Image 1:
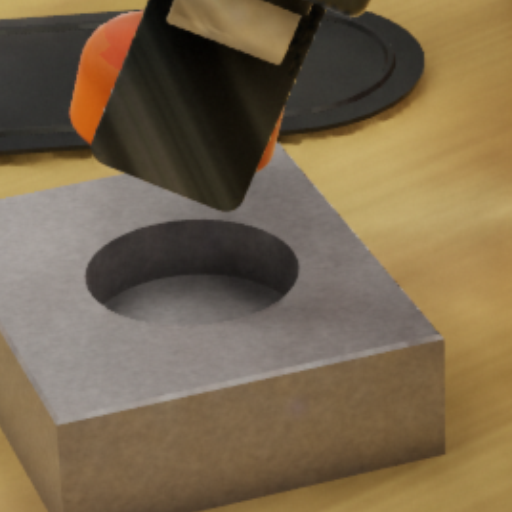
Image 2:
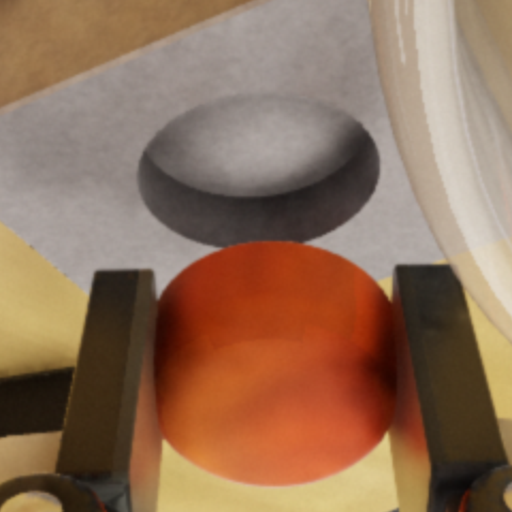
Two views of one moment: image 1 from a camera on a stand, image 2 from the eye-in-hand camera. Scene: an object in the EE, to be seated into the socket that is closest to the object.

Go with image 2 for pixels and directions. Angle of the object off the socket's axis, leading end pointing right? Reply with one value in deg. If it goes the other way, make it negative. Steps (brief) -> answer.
Leading end at [274, 332]
10 mm back along its center line: [273, 393]
If it were straight, that would be at [281, 405]
The difference has a component of 6.4 px left
At about 8.67 px/mm, that's 6.4 / 8.67 = 0.7 mm
Its rear end leans asin(0.7 / 10) = 4° that way, so its leading end points right
Answer: +4
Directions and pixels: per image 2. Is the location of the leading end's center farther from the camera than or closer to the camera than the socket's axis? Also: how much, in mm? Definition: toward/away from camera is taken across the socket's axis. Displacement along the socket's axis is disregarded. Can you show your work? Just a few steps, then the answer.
Image 2: leading end at [274, 332], socket at [259, 178]
Image 1: leading end at [170, 135], socket at [191, 271]
Let g be the gap along the axis, d the offset away from image 2's camera, and s the offset to the right in image 2
s ≈ 0.2 mm
In image 2 it looks 18.5 mm out along the axis: 0.77 g + 0.64 d = 18.5
In image 1 it looks -2.0 mm across the axis (right is positive): -0.99 d - 0.1 s = -2.0
Solving: g = 22.4 mm, d = 2.0 mm
Answer: 2.0 mm farther
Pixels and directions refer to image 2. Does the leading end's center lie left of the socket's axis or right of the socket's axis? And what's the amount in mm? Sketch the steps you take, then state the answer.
Leading end at [274, 332], socket at [259, 178]
Gap along the axis ≈ 22.3 mm
Pushed straight in, it lands at [262, 187]
Its miss has a component of 1.3 px right
Scale that way ≈ 7.75 px/mm
Offset = 1.3 / 7.75 = 0.2 mm
Answer: 0.2 mm right
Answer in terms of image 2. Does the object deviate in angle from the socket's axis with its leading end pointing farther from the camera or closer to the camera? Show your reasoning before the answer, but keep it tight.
Leading end at [274, 332]
10 mm back along its center line: [273, 393]
If it were straight, that would be at [281, 405]
The difference has a component of 10.2 px closer to the camera
At about 4.21 px/mm, that's 10.2 / 4.21 = 2.4 mm
Its rear end leans asin(2.4 / 10) = 14° that way, so its leading end points farther from the camera
Answer: farther
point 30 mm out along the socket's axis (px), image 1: [182, 86]
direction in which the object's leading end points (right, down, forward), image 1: [-0.19, 0.89, 0.42]
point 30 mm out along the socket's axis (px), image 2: [277, 379]
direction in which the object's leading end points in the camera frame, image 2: [-0.01, -0.71, 0.70]
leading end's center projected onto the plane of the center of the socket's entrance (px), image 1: [178, 271]
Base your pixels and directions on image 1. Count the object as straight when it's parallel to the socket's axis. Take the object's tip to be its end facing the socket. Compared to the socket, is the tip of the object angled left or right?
Left.
